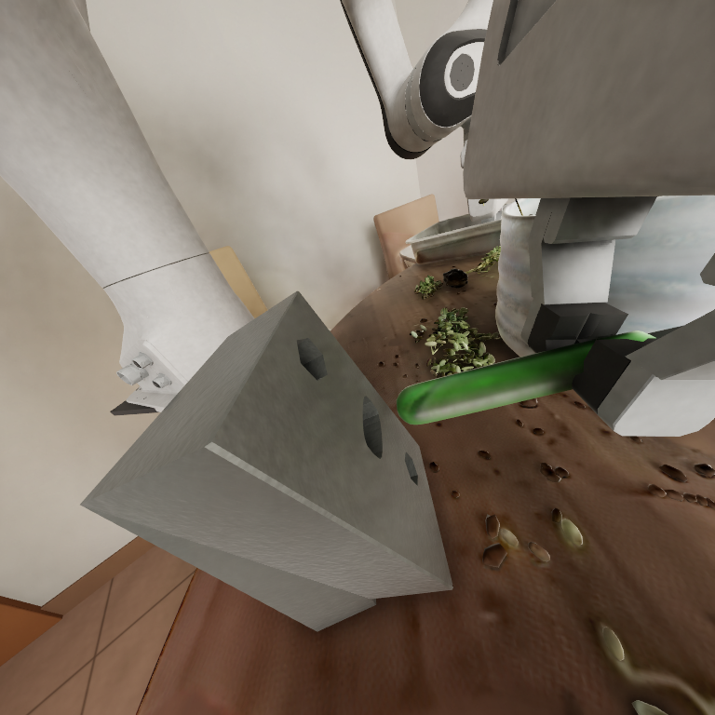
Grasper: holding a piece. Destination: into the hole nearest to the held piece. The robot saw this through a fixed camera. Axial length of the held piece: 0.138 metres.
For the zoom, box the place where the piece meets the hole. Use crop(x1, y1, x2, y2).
crop(320, 230, 600, 510)
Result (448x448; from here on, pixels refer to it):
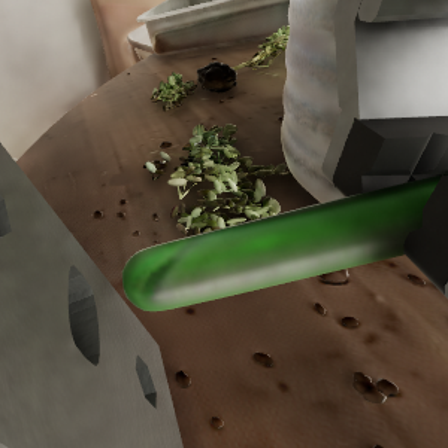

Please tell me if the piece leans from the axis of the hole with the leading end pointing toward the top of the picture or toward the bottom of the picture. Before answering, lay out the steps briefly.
Leading end at (124, 284)
50 mm back along its center line: (384, 224)
If it were straight, that would be at (372, 188)
The difference has a component of 39.5 px toward the bottom of the picture
At about 5.79 px/mm, that's 39.5 / 5.79 = 6.8 mm
Its rear end leans asin(6.8 / 50) = 8° that way, so its leading end points toward the top of the picture
Answer: up

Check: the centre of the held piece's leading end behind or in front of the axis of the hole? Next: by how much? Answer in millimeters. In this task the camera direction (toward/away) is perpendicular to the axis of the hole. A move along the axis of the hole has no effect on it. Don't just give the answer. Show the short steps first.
Leading end at (124, 284), hole at (83, 311)
Gap along the axis ≈ 7.8 mm
Pushed straight in, it lands at (94, 296)
Its miss has a component of 14.6 px away from the viewer
Scale that way ≈ 1.55 px/mm
Offset = 14.6 / 1.55 = 9.4 mm
Answer: behind, 9.4 mm

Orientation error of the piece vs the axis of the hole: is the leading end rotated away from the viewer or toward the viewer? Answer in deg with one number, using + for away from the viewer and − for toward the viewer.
-3

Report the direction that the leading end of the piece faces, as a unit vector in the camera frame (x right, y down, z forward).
[-0.91, 0.29, 0.29]

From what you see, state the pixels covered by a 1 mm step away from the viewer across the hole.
1.7

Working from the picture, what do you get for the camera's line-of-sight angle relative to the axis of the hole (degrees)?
69°

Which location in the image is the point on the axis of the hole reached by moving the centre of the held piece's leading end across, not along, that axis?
(118, 298)
